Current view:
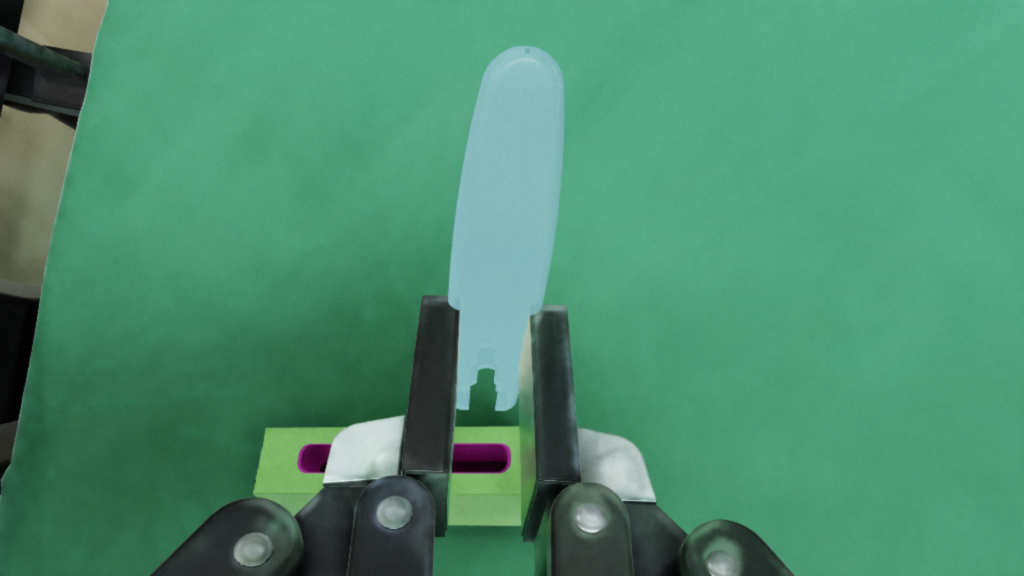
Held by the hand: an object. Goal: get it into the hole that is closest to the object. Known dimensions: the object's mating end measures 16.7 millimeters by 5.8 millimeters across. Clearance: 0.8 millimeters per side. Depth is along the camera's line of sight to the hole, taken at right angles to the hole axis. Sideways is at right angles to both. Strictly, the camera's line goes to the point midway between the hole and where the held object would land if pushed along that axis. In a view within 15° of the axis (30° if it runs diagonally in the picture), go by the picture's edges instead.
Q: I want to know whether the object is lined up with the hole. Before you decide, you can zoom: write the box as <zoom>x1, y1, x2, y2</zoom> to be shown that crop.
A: <zoom>290, 280, 560, 550</zoom>
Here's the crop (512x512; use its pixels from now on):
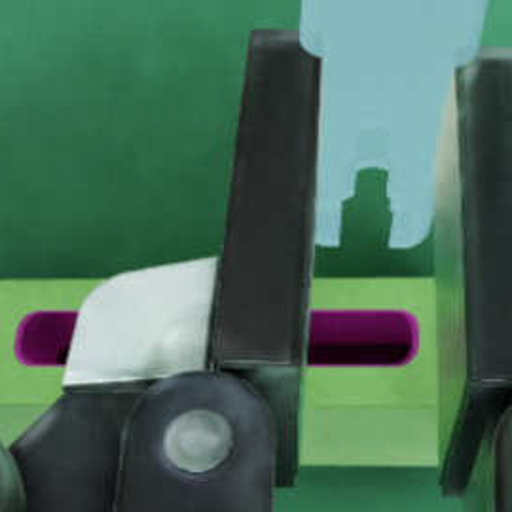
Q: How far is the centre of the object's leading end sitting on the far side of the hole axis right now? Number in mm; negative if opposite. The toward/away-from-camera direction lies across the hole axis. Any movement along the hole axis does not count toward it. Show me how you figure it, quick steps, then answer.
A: Leading end at [364, 225], hole at [346, 338]
Gap along the axis ≈ 19.5 mm
Pushed straight in, it lands at [383, 276]
Its miss has a component of 40.3 px away from the camera
Scale that way ≈ 6.91 px/mm
Offset = 40.3 / 6.91 = 5.8 mm
Answer: +5.8
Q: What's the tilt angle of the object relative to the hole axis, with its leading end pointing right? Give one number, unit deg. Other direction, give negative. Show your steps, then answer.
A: Leading end at [364, 225]
50 mm back along its center line: [387, 51]
If it were straight, that would be at [294, 38]
The difference has a component of 79.3 px right
At about 10.27 px/mm, that's 79.3 / 10.27 = 7.7 mm
Its rear end leans asin(7.7 / 50) = 9° that way, so its leading end points left
Answer: -9
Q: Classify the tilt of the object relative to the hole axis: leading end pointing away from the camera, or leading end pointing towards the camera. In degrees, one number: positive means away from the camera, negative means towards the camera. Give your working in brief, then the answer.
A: Leading end at [364, 225]
50 mm back along its center line: [387, 51]
If it were straight, that would be at [294, 38]
The difference has a component of 44.5 px towards the camera
At about 8.93 px/mm, that's 44.5 / 8.93 = 5.0 mm
Its rear end leans asin(5.0 / 50) = 6° that way, so its leading end points away from the camera
Answer: +6
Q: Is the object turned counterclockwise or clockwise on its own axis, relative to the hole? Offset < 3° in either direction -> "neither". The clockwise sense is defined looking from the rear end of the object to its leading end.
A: neither
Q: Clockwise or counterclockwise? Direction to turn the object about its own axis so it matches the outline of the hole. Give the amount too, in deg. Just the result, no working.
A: 1° clockwise
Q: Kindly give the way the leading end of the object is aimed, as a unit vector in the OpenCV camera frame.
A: [-0.08, 0.47, 0.88]
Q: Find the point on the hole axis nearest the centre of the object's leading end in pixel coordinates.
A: [323, 291]
